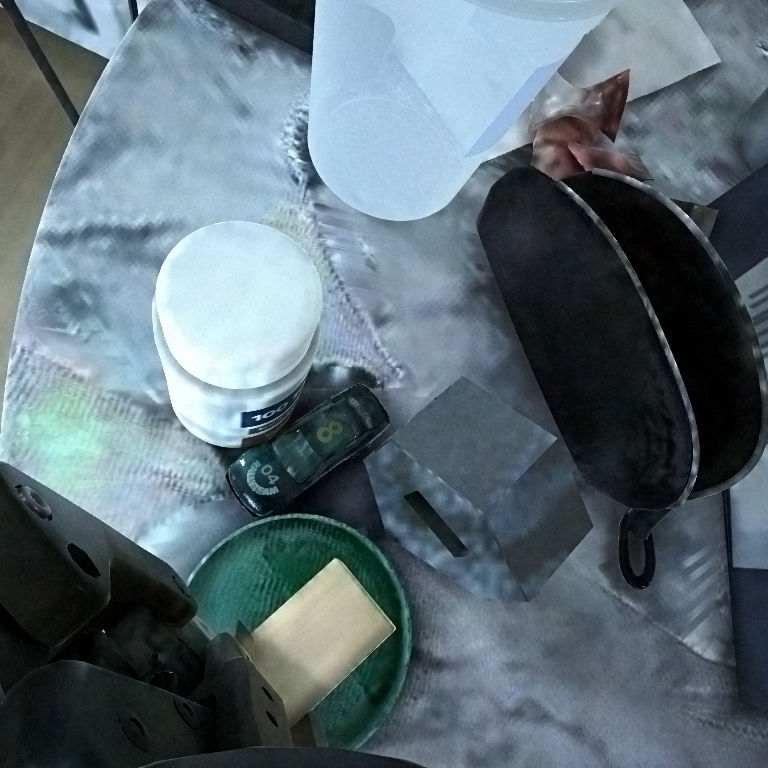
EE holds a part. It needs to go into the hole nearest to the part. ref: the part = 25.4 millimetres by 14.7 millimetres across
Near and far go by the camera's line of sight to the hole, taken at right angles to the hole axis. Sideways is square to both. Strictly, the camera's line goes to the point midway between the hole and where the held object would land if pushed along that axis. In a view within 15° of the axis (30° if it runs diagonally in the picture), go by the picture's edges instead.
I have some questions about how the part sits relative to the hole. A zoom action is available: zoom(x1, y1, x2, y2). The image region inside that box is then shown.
zoom(270, 410, 590, 730)
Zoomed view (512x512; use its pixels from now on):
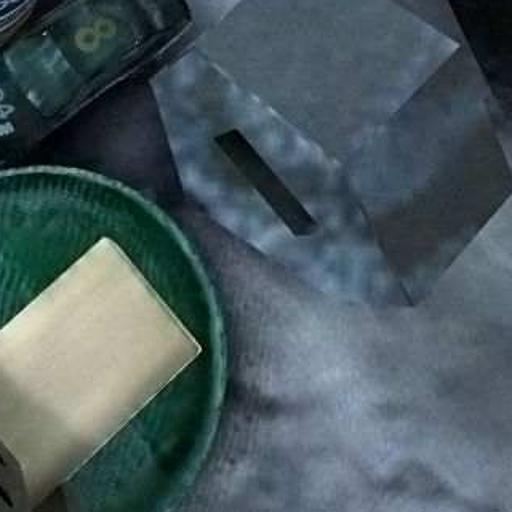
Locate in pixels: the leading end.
(155, 293)
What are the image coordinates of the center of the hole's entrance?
(266, 184)
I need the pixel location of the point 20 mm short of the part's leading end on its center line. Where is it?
(69, 372)
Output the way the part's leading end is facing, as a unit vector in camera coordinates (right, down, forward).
[0.75, -0.63, 0.20]
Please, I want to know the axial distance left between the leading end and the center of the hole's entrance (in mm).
32.9
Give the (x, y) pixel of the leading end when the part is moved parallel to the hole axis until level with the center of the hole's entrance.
(278, 171)
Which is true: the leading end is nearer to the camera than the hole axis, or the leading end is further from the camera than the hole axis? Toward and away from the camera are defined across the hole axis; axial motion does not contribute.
nearer
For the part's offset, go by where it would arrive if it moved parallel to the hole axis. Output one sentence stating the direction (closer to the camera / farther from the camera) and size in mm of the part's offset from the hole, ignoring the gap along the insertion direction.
The part is 10.5 mm closer to the camera.
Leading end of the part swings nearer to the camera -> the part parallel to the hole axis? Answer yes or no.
no
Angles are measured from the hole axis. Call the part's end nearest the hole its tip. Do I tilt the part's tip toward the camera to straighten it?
No.
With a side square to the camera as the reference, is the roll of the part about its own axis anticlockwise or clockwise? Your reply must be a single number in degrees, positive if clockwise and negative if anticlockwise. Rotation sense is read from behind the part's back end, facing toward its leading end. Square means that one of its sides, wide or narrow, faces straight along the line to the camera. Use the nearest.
-5
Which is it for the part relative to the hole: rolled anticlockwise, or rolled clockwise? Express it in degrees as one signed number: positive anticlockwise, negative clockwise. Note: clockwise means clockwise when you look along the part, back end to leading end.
15
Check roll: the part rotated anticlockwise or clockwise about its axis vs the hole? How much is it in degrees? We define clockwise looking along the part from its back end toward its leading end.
15° anticlockwise
